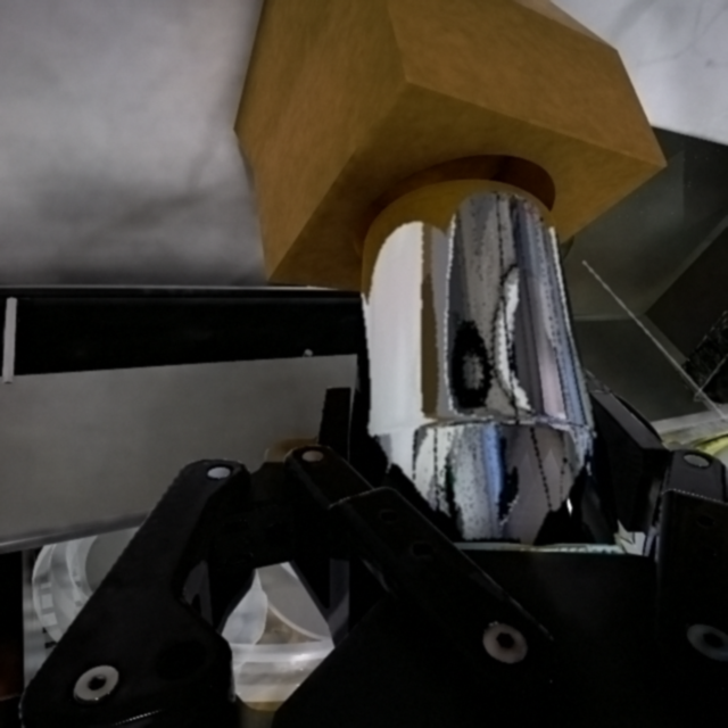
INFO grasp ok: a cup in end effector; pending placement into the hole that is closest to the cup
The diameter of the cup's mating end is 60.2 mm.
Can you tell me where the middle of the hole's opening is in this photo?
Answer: [453, 226]

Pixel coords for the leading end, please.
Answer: [457, 231]

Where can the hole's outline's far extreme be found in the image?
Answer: [465, 270]

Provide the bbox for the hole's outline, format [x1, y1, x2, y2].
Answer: [353, 154, 555, 277]

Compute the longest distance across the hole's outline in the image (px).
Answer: 209

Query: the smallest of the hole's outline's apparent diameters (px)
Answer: 110

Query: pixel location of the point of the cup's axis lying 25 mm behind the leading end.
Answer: [461, 304]

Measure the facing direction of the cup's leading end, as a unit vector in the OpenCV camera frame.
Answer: [0.01, -0.94, 0.35]

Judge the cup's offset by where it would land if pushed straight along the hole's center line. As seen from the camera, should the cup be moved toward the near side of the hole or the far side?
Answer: far

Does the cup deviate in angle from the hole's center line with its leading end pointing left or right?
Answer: Right

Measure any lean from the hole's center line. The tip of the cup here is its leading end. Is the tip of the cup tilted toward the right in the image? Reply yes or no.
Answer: yes

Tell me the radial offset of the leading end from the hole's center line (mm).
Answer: 5
